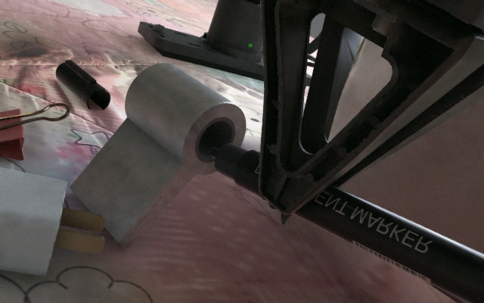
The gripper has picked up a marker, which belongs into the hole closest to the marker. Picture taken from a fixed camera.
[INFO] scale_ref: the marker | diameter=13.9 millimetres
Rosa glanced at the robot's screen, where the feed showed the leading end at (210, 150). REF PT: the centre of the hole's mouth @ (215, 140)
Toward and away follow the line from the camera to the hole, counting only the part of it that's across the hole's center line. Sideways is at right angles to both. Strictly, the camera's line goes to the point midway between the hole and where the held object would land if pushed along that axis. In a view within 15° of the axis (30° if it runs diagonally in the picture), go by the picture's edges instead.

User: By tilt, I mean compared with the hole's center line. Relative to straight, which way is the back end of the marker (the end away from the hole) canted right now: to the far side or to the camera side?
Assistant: Far side
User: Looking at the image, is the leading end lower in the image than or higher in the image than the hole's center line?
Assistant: Lower
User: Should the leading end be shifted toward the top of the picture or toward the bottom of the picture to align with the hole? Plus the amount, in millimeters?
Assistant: Up, 4.4 mm
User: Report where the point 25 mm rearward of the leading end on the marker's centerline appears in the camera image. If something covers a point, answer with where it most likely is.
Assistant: (262, 175)
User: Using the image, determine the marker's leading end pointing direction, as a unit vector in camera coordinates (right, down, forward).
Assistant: [-0.75, -0.34, 0.57]
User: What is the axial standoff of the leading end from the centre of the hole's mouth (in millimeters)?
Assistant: 2.2 mm
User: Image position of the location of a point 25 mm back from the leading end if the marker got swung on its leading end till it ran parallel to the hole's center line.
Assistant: (255, 184)
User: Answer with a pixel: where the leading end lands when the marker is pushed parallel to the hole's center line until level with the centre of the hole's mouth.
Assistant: (207, 148)
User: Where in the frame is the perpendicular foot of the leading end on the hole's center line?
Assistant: (219, 142)
